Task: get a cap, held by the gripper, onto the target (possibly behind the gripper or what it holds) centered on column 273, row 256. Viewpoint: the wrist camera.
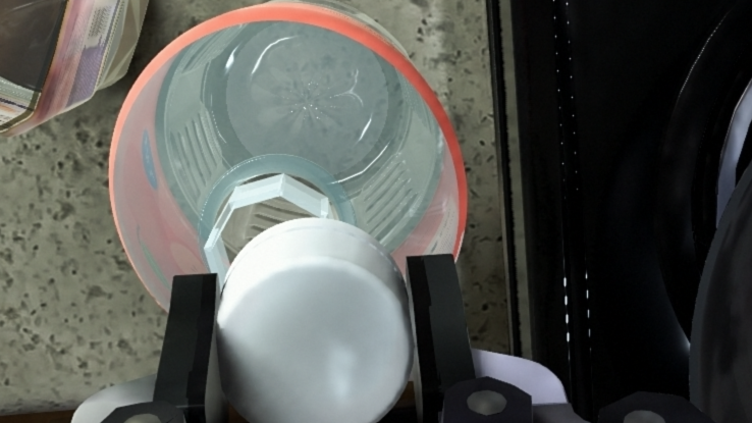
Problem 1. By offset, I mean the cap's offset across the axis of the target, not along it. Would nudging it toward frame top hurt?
No
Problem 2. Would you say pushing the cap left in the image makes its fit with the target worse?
No
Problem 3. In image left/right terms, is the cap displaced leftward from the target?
No
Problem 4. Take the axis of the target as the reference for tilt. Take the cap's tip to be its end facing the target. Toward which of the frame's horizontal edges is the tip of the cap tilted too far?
Toward the top edge
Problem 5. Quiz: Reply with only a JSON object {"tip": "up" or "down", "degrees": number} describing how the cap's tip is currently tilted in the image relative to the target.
{"tip": "up", "degrees": 4}
